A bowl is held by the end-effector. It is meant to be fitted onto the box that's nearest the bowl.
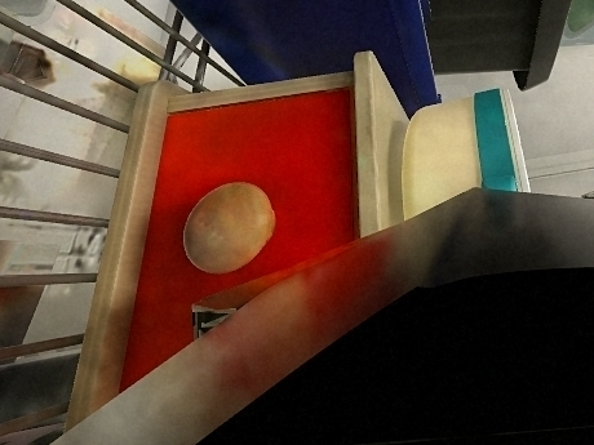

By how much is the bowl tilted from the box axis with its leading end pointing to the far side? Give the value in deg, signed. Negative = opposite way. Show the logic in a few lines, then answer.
If it were straight, the bowl would be seen about 85° from end-on
It's seen about 77° from end-on
Its tail end leans 85 - 77 = 8° to the near side, so its leading end points to the far side
=> 8
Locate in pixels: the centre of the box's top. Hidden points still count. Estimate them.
x=406, y=212
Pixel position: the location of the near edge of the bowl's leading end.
x=400, y=210
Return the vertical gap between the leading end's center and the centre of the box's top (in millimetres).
13.3 mm
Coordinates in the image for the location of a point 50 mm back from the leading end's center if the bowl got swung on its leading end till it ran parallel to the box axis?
x=509, y=192
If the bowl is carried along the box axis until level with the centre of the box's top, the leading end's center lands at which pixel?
x=406, y=209
